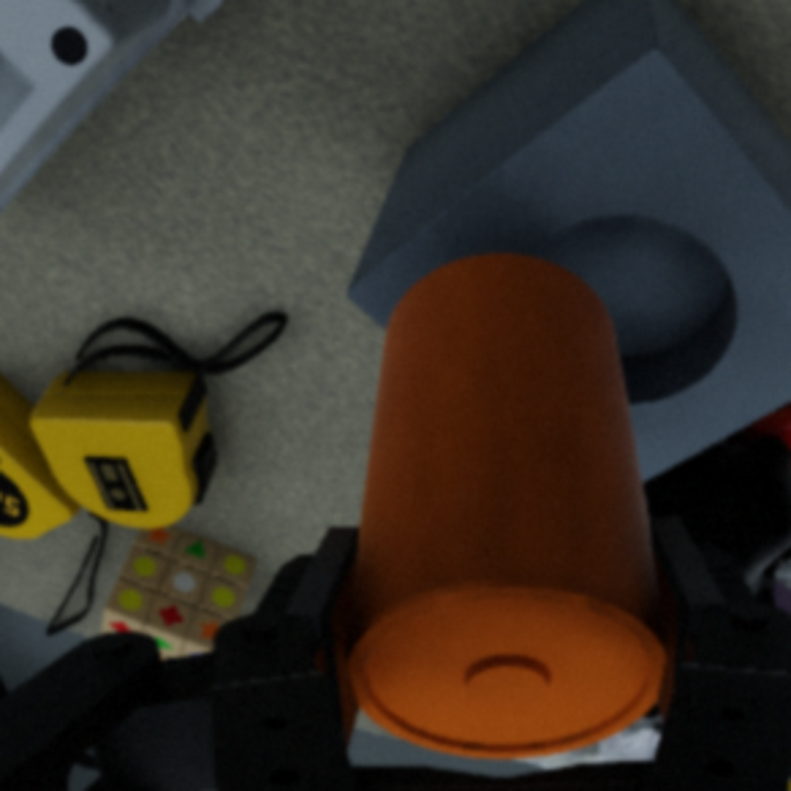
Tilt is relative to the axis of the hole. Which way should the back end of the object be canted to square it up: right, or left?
It should be canted left.
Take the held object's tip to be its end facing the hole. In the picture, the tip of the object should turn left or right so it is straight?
right
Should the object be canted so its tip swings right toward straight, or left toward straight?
Right
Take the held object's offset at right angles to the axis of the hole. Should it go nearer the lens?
No
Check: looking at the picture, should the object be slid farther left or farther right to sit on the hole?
Farther right
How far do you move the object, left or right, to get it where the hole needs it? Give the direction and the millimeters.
26.2 mm right
